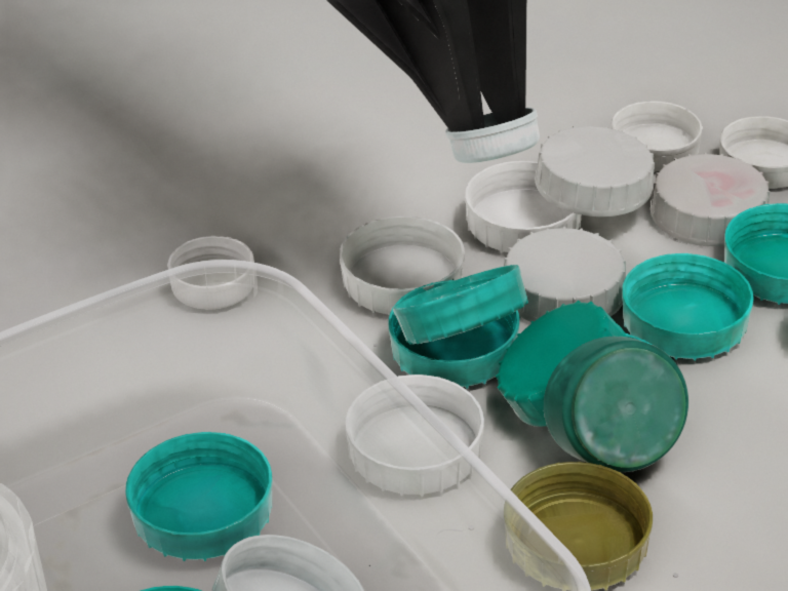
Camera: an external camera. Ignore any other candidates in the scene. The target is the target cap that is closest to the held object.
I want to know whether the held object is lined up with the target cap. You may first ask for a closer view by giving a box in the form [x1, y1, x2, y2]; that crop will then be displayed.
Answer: [290, 0, 750, 460]
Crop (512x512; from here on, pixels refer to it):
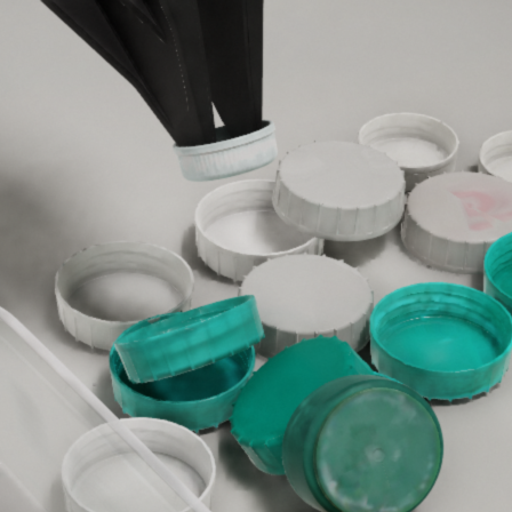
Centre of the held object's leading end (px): (231, 169)

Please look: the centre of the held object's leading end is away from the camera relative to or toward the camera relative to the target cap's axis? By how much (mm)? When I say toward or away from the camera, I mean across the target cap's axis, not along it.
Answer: Hard to tell from this view: probably between 10.0 mm toward and 4.0 mm away. A closer look or another angle would help.
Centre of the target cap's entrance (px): (184, 319)

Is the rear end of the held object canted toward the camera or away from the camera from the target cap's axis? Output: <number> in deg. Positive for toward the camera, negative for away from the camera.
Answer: +8

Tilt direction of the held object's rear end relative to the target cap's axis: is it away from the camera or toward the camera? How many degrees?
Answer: Toward, 8 degrees
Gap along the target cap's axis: 34.7 mm
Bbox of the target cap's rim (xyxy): [117, 295, 250, 343]
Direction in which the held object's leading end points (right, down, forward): [0.24, 0.94, 0.23]
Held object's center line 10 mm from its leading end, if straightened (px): (219, 134)
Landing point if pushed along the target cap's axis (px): (272, 291)
